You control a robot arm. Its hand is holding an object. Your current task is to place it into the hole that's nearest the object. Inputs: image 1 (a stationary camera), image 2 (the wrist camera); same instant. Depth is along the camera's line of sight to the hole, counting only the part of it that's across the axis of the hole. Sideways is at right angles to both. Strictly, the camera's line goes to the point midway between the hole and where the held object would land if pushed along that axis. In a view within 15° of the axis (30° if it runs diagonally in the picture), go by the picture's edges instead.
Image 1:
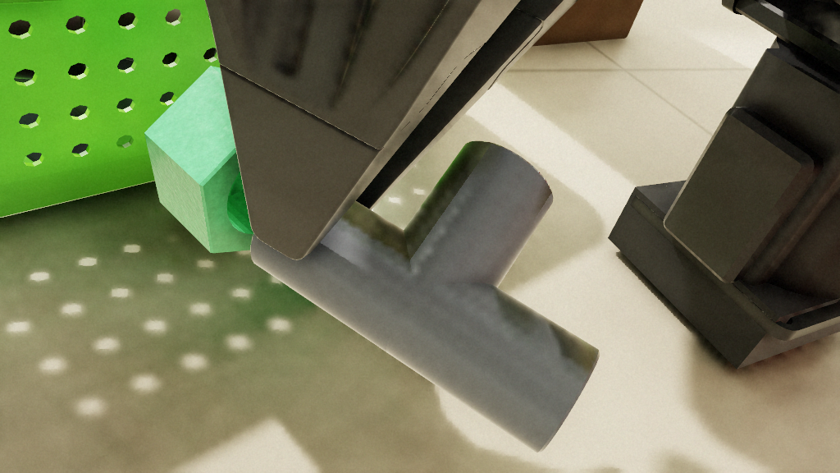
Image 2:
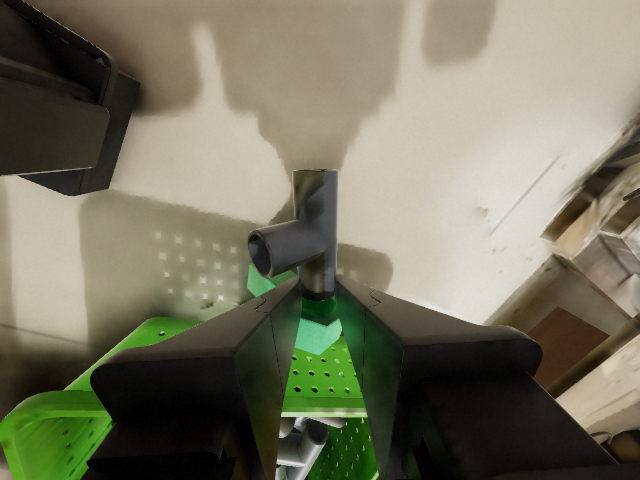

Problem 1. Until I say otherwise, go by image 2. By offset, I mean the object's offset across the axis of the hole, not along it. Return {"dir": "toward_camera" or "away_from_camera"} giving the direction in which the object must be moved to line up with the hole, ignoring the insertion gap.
{"dir": "toward_camera"}

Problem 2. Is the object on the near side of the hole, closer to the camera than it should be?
No

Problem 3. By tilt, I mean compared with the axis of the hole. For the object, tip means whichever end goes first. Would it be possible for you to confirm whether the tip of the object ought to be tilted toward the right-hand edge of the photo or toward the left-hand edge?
It ought to be tilted toward the left-hand edge.

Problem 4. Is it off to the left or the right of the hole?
left

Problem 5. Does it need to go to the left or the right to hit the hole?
right
